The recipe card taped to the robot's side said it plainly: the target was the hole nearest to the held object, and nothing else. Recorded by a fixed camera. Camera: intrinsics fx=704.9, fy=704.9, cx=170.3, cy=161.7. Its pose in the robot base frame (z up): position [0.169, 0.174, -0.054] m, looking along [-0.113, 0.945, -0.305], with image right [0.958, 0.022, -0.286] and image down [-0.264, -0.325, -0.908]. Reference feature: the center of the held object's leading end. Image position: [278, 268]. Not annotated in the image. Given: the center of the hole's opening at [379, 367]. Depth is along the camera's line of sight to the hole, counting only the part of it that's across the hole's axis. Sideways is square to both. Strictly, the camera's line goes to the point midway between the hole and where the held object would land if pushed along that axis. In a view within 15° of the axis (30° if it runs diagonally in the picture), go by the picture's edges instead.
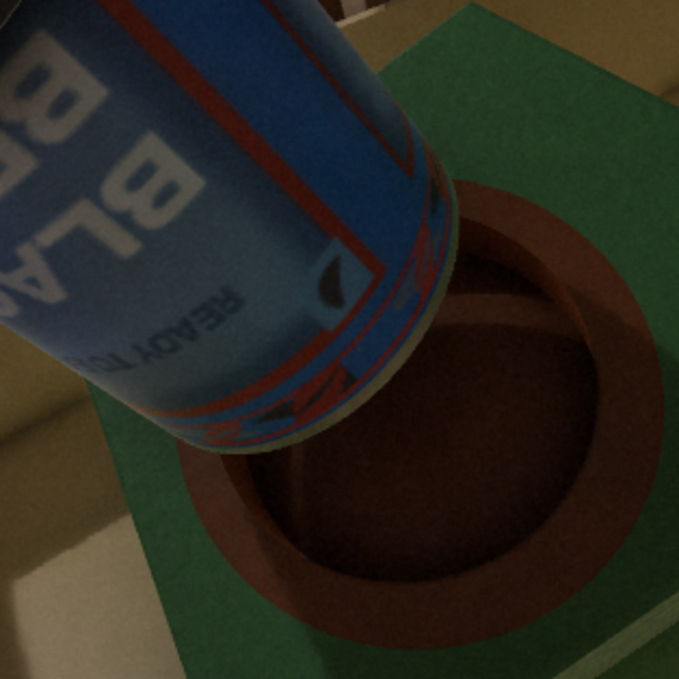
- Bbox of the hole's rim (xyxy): [212, 210, 598, 582]
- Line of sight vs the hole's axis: 29°
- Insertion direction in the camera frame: [0.49, 0.60, 0.63]
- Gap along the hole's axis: 22.5 mm
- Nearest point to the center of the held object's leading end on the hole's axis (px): [340, 314]
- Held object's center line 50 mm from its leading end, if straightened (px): [146, 102]
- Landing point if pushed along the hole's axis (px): [319, 320]
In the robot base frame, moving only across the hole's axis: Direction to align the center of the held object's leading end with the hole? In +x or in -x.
+x
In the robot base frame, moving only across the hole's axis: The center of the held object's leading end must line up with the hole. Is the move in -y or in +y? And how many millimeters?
-y, 14.2 mm
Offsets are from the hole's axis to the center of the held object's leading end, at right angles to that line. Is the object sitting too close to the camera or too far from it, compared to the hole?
Too far
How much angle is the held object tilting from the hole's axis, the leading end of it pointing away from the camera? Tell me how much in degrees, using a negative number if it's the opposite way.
-11
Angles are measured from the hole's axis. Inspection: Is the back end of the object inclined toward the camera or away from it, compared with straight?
The back end is inclined 11° away from the camera.
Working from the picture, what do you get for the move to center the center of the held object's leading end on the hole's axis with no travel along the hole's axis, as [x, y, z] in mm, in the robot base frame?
[8.5, -14.2, -4.3]
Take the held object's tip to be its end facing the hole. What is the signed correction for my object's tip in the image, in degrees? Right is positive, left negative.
-7°
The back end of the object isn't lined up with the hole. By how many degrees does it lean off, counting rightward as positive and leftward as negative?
-7°
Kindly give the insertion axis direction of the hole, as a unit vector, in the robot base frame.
[0.24, 0.41, -0.88]
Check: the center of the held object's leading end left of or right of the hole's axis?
Left
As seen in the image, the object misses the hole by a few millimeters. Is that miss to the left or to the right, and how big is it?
To the left, 3.9 mm
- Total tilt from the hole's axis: 13°
